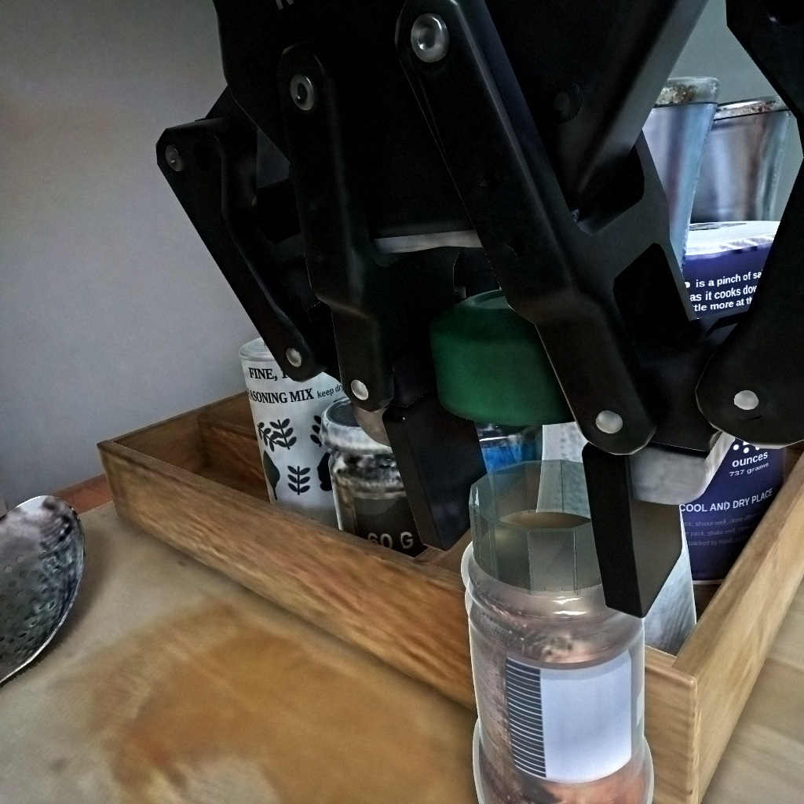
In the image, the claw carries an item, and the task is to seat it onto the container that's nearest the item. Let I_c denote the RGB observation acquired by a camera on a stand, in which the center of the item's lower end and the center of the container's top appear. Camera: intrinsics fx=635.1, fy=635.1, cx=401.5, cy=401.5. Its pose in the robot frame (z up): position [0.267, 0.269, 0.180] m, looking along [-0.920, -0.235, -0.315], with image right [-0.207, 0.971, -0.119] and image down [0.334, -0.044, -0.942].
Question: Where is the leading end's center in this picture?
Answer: (535, 390)

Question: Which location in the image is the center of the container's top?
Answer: (546, 492)

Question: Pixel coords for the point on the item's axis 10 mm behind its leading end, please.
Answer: (533, 343)

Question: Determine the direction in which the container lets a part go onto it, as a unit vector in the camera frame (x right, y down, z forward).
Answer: [0.12, 0.94, 0.31]

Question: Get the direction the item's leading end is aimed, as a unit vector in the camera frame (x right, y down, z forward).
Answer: [0.12, 0.94, 0.31]

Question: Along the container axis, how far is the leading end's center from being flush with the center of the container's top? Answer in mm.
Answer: 24.3 mm

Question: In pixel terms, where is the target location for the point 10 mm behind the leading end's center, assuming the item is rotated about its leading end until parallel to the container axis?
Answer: (533, 343)

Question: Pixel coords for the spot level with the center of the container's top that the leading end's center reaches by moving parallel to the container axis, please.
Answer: (541, 497)

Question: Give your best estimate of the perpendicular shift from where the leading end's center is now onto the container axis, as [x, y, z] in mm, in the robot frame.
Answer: [-2.5, 1.0, 0.0]

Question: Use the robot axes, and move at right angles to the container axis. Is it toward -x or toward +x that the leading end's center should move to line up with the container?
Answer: -x

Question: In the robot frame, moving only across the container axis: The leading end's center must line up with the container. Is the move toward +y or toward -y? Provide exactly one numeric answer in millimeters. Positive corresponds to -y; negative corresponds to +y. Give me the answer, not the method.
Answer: -1.0

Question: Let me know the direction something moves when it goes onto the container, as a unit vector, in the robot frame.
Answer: [0.00, 0.00, -1.00]

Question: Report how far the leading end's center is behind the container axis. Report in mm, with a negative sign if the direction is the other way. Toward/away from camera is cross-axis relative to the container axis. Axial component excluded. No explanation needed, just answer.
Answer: -2.4

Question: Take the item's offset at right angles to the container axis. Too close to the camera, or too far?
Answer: Too close.

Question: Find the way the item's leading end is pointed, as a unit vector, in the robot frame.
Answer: [0.00, 0.00, -1.00]
